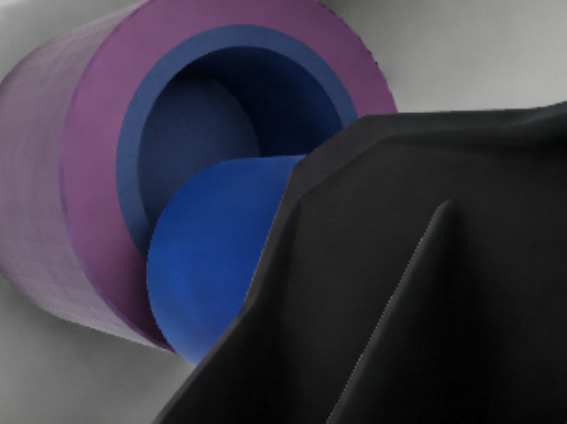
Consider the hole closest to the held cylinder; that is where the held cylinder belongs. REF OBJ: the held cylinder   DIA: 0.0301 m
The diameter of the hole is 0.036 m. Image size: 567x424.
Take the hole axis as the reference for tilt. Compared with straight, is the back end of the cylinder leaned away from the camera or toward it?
Away from the camera
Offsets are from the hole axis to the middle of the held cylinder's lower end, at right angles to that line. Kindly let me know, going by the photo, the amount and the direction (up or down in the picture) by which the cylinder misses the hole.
Down, 14.6 mm
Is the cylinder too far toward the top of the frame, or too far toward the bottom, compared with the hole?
Too far toward the bottom
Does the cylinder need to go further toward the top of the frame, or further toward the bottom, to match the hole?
Further toward the top
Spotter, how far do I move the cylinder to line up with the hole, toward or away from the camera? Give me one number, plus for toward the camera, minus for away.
-3.9 mm
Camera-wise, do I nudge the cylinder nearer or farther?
farther
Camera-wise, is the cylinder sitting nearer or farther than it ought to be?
nearer
